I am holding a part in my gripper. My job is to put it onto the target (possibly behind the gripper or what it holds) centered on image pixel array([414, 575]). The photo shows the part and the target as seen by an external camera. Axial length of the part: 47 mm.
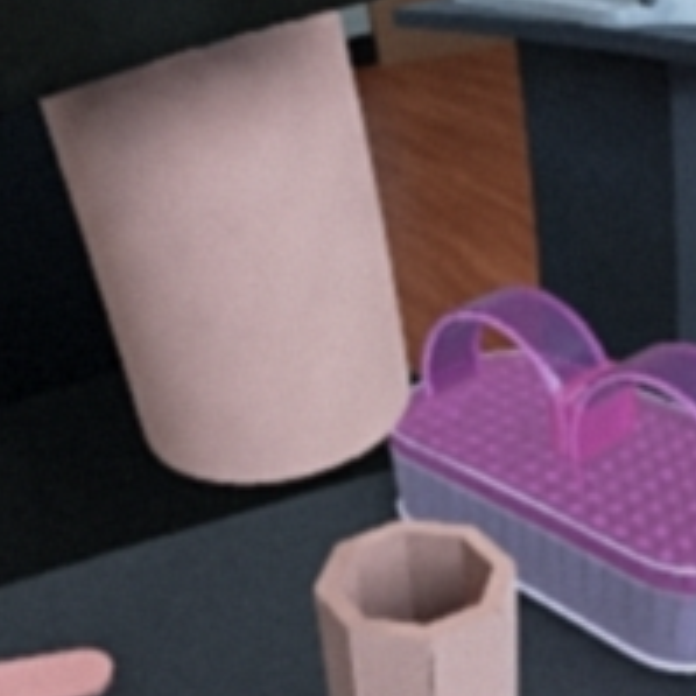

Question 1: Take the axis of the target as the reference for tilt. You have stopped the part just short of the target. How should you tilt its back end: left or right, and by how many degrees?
Right, 2°

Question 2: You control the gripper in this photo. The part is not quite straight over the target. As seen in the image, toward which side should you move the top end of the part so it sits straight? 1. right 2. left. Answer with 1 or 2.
1

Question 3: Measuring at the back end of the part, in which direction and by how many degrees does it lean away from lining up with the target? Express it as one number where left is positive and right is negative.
+2°

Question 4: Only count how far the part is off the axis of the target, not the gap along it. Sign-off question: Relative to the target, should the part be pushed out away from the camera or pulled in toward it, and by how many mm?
In toward the camera, 5.9 mm

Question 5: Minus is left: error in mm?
-7.7 mm

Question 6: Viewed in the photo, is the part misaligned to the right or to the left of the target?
Left

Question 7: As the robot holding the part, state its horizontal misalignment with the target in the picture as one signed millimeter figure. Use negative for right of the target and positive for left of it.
+7.7 mm

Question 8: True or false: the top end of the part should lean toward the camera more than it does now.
False

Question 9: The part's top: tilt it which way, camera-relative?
Away from the camera.

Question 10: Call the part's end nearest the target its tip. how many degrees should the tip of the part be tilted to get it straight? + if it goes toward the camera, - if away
+6°
